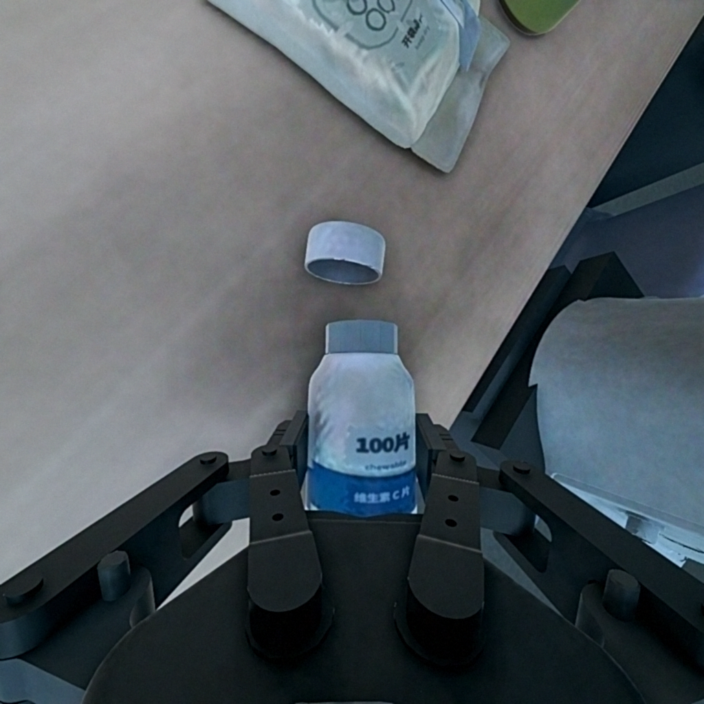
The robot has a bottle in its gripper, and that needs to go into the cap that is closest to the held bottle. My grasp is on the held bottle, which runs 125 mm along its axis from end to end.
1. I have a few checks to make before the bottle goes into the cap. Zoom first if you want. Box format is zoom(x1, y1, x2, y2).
zoom(200, 190, 550, 540)
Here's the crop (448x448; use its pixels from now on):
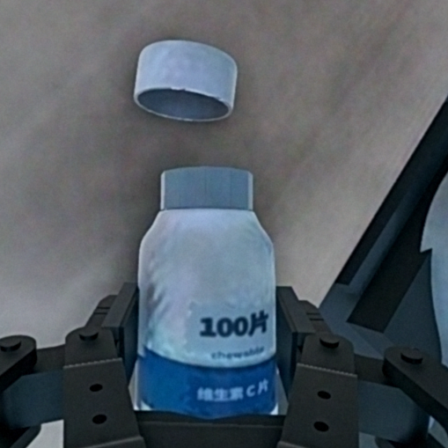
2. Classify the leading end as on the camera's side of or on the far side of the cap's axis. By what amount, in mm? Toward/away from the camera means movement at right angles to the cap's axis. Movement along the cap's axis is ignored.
camera's side, 2.6 mm
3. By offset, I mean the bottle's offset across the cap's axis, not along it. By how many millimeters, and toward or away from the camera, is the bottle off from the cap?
2.6 mm toward the camera.
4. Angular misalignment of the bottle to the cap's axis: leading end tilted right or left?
left
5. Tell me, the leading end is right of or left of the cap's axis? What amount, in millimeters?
right, 12.0 mm
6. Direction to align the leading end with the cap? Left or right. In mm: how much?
left, 12.0 mm
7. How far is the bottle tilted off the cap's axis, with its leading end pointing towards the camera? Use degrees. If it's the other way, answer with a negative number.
-1.1
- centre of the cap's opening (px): (182, 105)
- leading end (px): (206, 174)
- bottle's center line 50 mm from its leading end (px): (206, 313)
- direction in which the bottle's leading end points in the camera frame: [0.01, -1.00, 0.09]
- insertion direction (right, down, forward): [0.12, -0.99, 0.07]
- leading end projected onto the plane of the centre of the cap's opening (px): (214, 107)
